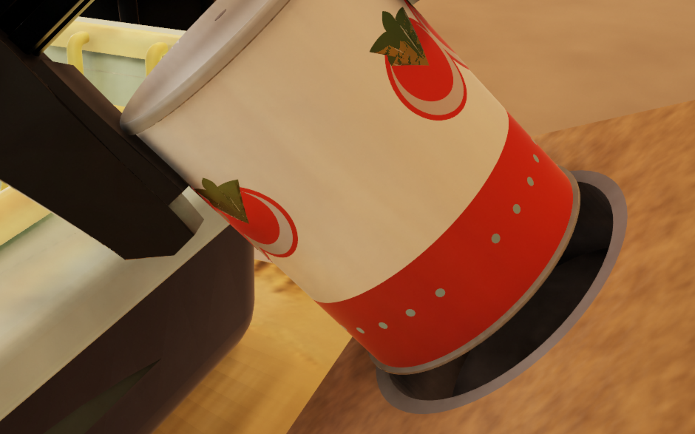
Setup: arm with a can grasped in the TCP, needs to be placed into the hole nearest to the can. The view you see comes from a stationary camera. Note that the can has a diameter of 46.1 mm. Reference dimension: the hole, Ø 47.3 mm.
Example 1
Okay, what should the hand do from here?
Move the can 0.7 mm right and 3.7 mm closer to the camera. Then guide it straight in.
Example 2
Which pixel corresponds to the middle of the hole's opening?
(493, 285)
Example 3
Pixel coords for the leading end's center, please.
(469, 265)
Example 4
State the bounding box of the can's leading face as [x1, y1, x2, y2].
[368, 165, 581, 375]
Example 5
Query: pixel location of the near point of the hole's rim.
(546, 339)
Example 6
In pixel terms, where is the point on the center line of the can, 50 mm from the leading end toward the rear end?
(263, 58)
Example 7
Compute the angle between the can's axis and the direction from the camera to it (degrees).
64°
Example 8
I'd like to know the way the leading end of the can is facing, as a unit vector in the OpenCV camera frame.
[0.68, 0.67, 0.29]
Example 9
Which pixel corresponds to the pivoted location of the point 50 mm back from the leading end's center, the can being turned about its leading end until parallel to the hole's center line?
(266, 56)
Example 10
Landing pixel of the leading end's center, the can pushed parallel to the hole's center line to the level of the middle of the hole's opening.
(483, 280)
